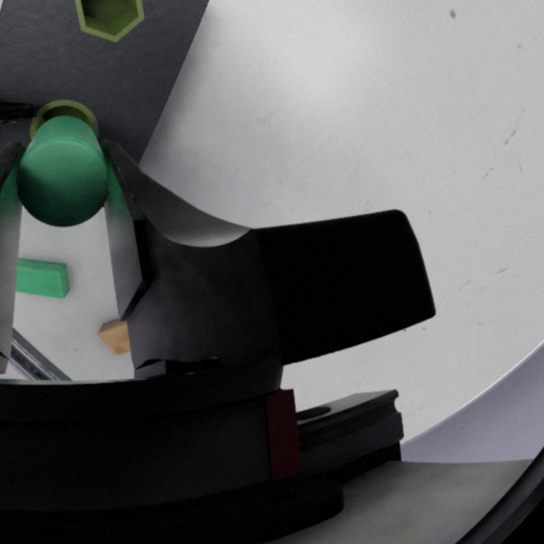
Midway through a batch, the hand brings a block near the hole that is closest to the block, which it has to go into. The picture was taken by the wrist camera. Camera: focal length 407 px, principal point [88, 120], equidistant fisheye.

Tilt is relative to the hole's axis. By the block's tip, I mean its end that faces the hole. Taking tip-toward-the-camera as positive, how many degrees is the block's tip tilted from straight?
-17.4 degrees
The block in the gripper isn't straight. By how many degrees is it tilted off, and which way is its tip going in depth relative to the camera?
17.4°, tip away from the camera
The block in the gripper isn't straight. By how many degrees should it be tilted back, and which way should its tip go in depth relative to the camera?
17.4°, tip toward the camera
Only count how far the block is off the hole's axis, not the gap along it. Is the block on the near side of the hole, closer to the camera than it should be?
Yes
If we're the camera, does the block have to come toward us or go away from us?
away from us
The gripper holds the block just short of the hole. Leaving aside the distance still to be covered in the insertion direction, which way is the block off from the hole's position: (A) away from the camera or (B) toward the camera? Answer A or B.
B
